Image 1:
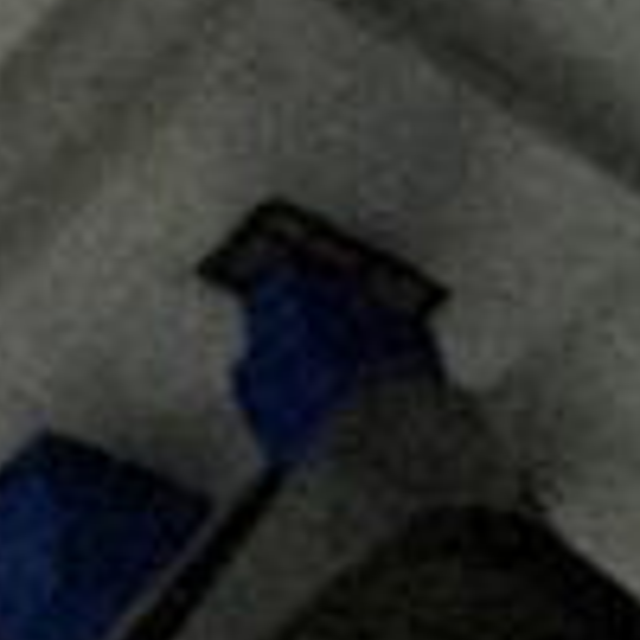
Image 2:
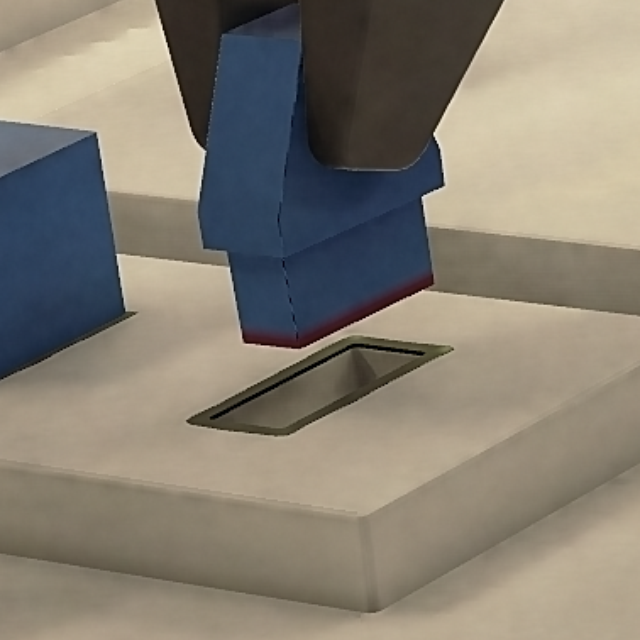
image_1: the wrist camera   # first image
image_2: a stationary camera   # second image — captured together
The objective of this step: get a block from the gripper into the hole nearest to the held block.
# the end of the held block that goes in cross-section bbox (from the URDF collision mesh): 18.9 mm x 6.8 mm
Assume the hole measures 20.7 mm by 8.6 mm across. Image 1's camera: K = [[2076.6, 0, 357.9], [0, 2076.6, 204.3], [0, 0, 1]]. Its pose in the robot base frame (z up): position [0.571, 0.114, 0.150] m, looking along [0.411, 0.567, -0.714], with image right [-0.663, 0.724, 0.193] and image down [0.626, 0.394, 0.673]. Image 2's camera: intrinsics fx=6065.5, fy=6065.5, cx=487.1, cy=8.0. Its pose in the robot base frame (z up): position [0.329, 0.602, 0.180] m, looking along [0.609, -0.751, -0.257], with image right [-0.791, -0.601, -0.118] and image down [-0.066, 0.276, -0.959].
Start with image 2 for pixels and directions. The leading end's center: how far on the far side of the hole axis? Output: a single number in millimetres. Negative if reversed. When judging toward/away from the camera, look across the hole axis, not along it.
+0.2
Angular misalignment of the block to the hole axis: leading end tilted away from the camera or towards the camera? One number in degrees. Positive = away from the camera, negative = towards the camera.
-1
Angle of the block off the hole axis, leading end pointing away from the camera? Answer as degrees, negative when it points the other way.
-1
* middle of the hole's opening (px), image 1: (327, 282)
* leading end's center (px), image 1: (337, 309)
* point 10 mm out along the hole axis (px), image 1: (347, 359)
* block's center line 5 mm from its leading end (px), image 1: (347, 349)
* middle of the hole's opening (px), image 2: (318, 385)
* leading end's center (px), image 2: (338, 314)
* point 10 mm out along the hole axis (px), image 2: (303, 275)
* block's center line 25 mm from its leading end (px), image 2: (298, 36)
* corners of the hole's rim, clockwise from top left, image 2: (204, 418), (353, 342), (429, 352), (281, 429)
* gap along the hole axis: 6.1 mm
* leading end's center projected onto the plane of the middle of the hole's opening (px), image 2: (347, 380)
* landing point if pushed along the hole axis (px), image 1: (325, 263)
